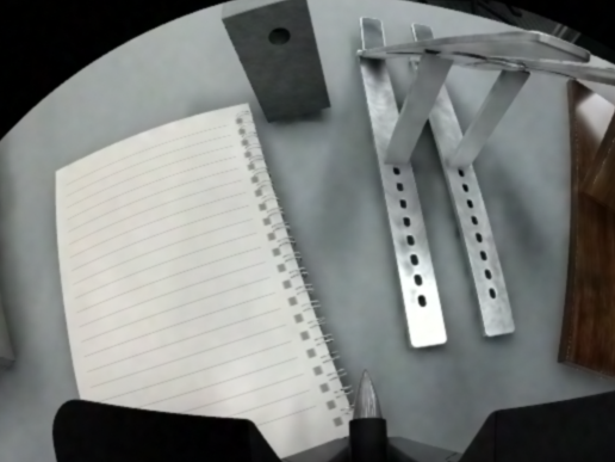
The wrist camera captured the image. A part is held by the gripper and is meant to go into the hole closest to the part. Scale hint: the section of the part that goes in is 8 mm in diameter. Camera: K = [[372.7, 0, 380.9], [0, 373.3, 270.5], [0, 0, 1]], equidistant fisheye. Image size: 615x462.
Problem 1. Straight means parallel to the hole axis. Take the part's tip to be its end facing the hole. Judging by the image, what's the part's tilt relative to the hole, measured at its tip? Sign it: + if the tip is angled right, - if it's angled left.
11°
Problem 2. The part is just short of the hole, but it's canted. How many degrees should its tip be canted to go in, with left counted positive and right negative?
+11°
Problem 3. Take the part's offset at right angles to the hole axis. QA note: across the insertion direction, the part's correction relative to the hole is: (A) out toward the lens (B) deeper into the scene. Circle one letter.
B
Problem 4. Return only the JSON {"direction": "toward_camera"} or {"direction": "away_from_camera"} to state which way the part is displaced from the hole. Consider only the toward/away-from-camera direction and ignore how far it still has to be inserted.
{"direction": "toward_camera"}
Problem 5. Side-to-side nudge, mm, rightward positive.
-9.5 mm
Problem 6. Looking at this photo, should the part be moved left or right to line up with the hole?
It should be moved left.
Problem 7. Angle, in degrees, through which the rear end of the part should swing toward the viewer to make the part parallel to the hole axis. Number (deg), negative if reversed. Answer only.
-18
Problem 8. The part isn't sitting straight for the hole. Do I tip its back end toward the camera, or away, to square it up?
Away
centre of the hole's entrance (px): (279, 36)
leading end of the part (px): (365, 369)
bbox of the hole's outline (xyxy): [268, 27, 290, 45]
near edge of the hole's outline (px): (278, 28)
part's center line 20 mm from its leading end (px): (368, 432)
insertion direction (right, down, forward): [-0.23, -0.93, 0.29]
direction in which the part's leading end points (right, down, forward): [-0.06, -0.82, 0.58]
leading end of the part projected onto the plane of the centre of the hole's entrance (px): (297, 31)
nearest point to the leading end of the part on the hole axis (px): (335, 375)
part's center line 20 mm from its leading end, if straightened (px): (380, 431)
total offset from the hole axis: 9.7 mm
